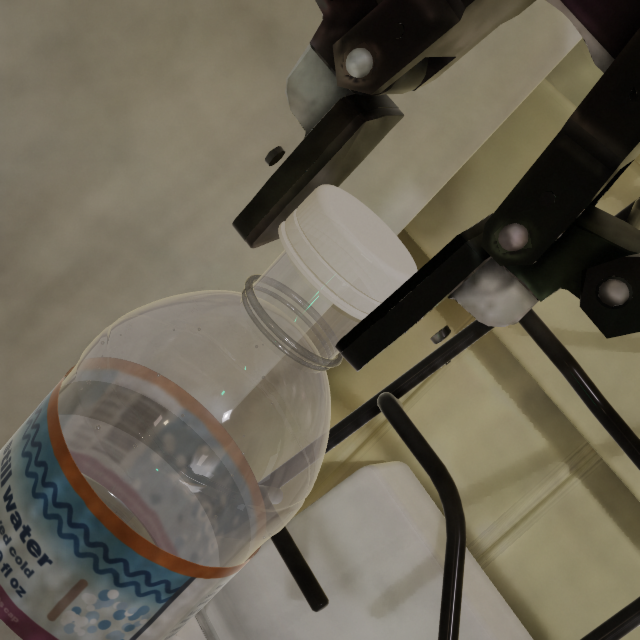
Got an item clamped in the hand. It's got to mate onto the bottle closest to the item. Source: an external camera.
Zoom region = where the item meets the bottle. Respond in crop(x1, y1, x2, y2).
crop(170, 160, 440, 430)
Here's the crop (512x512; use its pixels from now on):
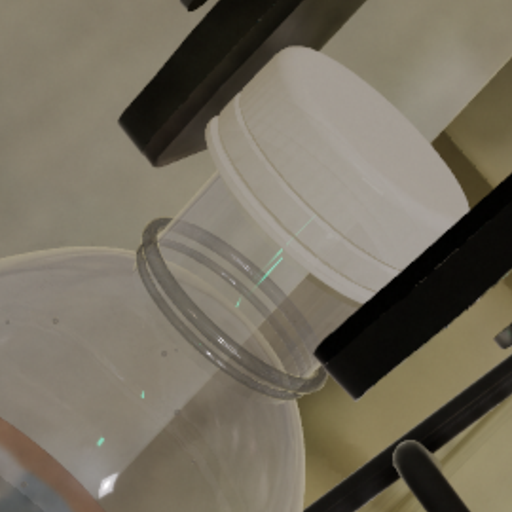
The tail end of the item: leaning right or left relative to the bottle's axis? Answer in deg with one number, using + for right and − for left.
1
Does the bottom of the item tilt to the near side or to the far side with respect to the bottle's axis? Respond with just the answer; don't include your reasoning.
Far side
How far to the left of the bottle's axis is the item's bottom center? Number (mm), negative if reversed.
1.3
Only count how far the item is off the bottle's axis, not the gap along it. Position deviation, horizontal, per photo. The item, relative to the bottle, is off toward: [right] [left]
Left
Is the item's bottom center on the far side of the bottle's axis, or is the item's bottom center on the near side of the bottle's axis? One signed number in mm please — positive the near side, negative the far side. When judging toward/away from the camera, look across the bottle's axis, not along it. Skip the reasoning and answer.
12.1
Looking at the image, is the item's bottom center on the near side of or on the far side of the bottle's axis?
Near side
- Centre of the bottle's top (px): (240, 297)
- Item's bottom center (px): (304, 211)
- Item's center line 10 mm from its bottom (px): (366, 148)
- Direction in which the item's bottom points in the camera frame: [-0.66, 0.66, 0.35]
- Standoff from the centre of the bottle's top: 16.3 mm
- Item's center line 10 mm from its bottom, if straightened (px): (365, 145)
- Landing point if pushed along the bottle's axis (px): (209, 315)
